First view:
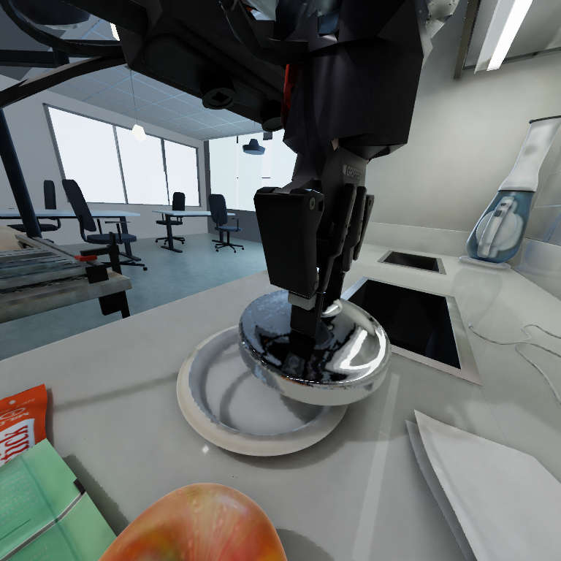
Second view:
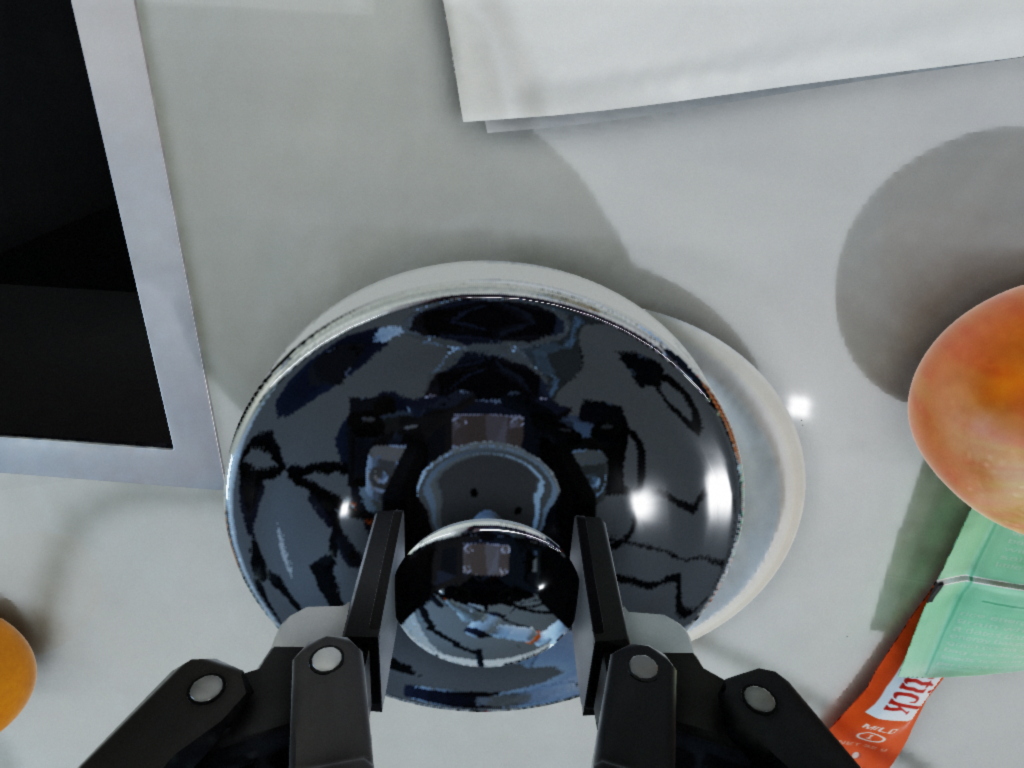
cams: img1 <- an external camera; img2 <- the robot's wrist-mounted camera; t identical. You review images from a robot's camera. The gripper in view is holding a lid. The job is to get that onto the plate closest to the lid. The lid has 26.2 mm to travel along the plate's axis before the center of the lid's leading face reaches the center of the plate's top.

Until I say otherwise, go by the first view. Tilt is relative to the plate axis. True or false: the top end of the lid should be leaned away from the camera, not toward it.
True

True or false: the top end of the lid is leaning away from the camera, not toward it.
False

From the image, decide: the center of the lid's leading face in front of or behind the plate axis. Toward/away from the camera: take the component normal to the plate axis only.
behind

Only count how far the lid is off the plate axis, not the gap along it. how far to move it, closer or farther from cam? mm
closer, 7.6 mm

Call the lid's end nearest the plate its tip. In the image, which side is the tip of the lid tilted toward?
Left

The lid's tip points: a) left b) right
a

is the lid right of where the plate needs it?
yes

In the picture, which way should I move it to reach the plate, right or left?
left
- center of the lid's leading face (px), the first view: x=310, y=338
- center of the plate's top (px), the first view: x=267, y=362
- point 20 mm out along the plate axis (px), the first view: x=268, y=344
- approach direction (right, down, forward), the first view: [-0.07, 0.94, 0.34]
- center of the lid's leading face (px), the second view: x=487, y=494
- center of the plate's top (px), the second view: x=563, y=519
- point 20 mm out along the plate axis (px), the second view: x=565, y=563
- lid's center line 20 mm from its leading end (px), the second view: x=487, y=541
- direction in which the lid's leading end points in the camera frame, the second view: [-0.03, -0.42, 0.91]
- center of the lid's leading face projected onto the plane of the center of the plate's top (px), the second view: x=493, y=440
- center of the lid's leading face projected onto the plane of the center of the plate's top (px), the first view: x=307, y=361

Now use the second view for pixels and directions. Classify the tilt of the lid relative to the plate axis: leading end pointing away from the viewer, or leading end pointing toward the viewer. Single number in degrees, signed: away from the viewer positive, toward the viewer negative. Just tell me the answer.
4

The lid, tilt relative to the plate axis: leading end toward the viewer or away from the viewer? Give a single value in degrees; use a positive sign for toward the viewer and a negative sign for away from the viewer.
-4
